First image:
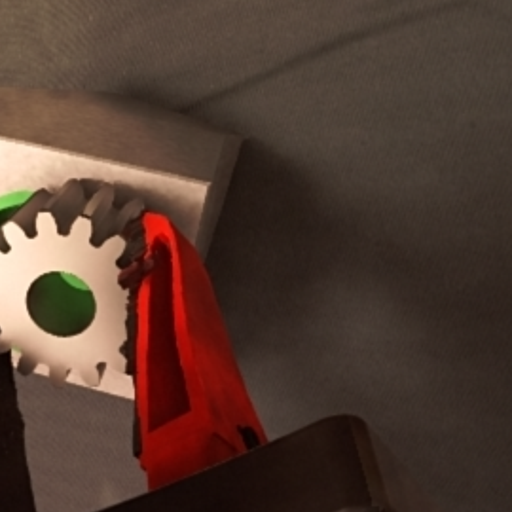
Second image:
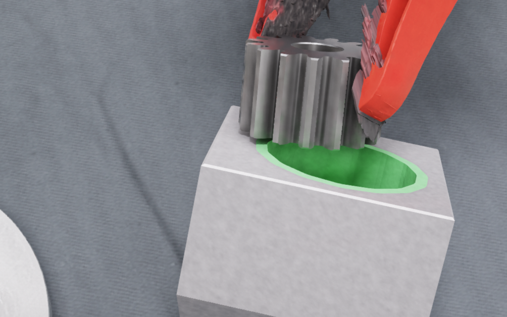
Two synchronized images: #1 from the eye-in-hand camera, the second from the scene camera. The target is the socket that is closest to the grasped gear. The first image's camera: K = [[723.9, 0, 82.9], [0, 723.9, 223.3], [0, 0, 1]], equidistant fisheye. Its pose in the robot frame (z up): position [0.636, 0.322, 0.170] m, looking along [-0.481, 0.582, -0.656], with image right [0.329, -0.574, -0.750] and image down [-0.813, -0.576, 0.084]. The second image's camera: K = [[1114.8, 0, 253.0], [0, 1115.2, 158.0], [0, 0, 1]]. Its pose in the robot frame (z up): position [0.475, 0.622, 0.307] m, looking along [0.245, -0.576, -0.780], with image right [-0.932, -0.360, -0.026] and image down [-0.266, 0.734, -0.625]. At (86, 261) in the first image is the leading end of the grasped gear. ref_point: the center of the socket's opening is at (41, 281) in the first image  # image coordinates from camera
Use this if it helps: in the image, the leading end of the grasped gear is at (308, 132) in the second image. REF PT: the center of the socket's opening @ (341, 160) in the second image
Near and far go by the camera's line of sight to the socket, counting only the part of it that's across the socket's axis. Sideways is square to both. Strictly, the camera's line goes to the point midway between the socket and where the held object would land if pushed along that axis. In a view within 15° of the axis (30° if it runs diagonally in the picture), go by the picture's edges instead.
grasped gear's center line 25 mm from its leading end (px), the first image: (61, 303)
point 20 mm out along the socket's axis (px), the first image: (15, 321)
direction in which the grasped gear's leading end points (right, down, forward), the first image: [0.22, -0.32, 0.92]
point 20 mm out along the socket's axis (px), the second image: (356, 94)
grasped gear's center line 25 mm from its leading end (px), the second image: (317, 49)
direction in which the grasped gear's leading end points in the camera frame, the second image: [-0.09, 0.96, 0.25]
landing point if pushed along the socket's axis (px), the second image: (306, 142)
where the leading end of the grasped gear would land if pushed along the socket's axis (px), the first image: (89, 255)
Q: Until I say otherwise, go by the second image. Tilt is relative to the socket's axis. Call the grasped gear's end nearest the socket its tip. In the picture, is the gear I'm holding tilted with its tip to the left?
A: No
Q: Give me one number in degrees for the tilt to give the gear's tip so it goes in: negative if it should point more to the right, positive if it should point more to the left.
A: +6.3°
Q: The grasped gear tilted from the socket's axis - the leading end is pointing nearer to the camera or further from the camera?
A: nearer
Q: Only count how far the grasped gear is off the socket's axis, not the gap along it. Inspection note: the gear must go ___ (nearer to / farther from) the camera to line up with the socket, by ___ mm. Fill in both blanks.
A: Nearer to, 11.3 mm
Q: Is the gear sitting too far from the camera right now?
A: Yes
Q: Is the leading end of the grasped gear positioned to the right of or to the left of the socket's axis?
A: left
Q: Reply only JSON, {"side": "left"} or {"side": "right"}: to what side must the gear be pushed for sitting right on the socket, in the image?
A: {"side": "right"}
